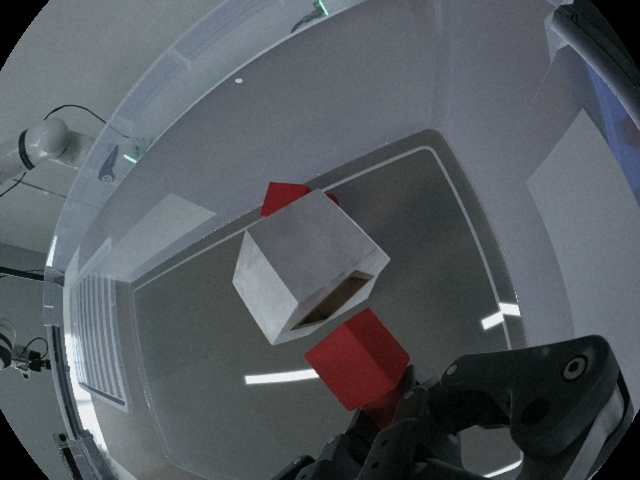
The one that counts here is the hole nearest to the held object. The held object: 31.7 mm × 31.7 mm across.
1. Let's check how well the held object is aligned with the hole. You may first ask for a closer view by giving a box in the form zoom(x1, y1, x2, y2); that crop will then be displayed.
zoom(230, 230, 410, 410)
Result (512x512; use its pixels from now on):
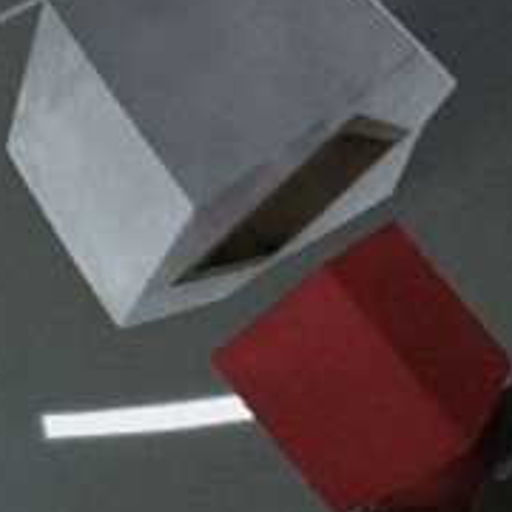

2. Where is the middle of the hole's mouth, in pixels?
(303, 202)

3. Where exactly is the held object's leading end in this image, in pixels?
(304, 287)

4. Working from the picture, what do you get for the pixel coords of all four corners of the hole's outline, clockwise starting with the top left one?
(191, 273), (345, 131), (395, 141), (273, 253)

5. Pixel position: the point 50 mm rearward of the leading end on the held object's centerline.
(472, 488)

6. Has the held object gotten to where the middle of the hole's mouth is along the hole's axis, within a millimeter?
no

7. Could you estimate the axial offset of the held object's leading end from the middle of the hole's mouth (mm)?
12 mm

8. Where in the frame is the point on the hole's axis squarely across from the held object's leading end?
(344, 252)

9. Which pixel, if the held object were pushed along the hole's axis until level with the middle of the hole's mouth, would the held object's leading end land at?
(264, 237)

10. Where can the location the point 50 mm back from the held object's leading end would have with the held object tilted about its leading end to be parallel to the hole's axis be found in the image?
(476, 490)

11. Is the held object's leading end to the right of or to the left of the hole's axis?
left

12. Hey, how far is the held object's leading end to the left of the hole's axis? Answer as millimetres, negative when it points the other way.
10

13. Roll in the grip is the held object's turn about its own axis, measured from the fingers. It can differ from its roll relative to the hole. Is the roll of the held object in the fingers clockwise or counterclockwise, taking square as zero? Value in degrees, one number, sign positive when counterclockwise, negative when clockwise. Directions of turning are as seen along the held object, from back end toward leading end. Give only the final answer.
12

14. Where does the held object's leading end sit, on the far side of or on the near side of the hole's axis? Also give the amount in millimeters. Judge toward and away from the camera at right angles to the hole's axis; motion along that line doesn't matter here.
Unclear from this view: somewhere between 0 mm and 11 mm to the far side. A closer look or another angle would help.

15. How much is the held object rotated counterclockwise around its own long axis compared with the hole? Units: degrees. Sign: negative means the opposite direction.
12

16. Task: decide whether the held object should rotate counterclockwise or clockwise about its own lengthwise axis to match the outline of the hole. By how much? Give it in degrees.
clockwise, 12°

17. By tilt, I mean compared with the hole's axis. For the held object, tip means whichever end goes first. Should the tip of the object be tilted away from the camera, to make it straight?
Yes

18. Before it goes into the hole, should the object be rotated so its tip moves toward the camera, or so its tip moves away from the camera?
It should be rotated so its tip moves away from the camera.
